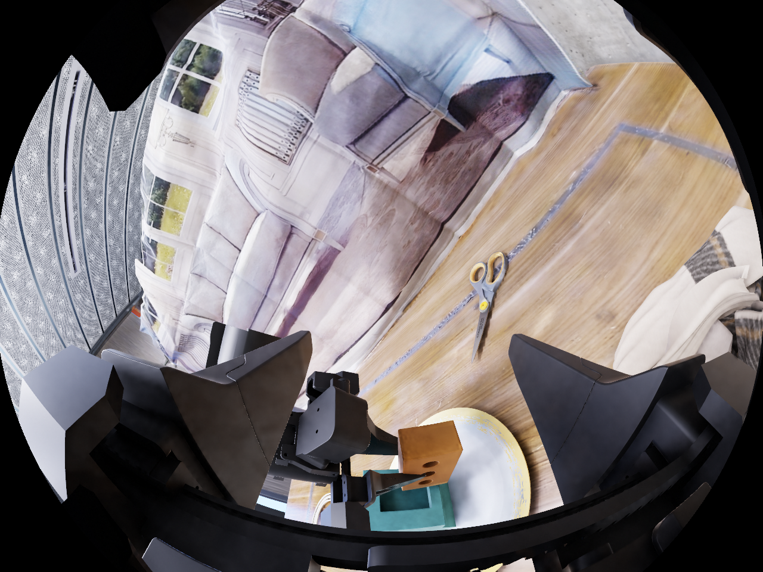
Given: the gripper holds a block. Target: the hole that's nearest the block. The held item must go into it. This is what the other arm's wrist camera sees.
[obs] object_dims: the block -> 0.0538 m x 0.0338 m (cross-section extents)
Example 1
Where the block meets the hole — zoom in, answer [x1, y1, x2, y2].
[360, 400, 500, 540]
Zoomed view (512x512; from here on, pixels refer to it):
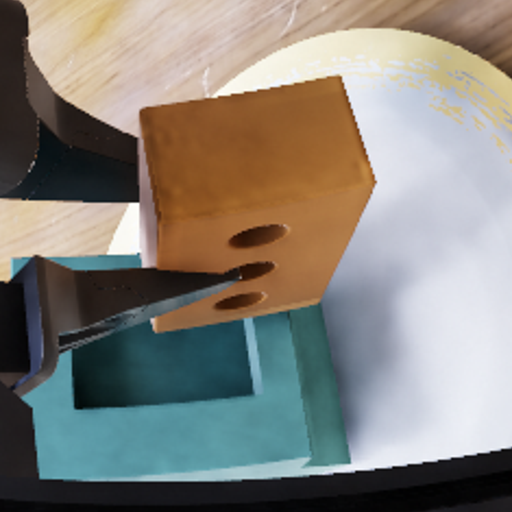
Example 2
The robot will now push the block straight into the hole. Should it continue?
Not yet. Turn the block 4° clockwise, as seen from its tail end. Move the block 0.013 m to the left and 0.031 m nearer to the camera. Then slide it straight in.
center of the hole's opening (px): (164, 350)
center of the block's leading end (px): (228, 275)
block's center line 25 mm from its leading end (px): (233, 249)
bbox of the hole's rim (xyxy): [69, 290, 263, 409]
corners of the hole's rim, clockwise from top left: (69, 303), (248, 290), (263, 394), (73, 409)
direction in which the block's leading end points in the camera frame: [0.05, 0.87, 0.50]
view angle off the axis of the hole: 17°
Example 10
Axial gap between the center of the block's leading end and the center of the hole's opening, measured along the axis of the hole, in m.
Unclear at this size: probably 0.000 to 0.029 m. A closer look would settle it.
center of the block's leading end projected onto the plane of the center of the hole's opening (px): (226, 279)
